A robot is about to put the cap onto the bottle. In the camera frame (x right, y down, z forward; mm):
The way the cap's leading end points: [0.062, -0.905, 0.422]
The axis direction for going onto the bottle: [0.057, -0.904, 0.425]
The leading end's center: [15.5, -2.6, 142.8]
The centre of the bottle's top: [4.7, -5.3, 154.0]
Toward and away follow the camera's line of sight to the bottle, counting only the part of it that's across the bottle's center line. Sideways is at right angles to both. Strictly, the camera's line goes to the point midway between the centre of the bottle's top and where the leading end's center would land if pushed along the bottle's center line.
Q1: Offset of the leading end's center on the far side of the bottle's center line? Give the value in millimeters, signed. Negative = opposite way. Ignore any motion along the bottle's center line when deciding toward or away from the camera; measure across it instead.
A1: -8

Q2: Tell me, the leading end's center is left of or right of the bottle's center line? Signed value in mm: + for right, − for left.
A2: 12

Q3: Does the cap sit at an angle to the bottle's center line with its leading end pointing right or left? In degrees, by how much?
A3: 0°
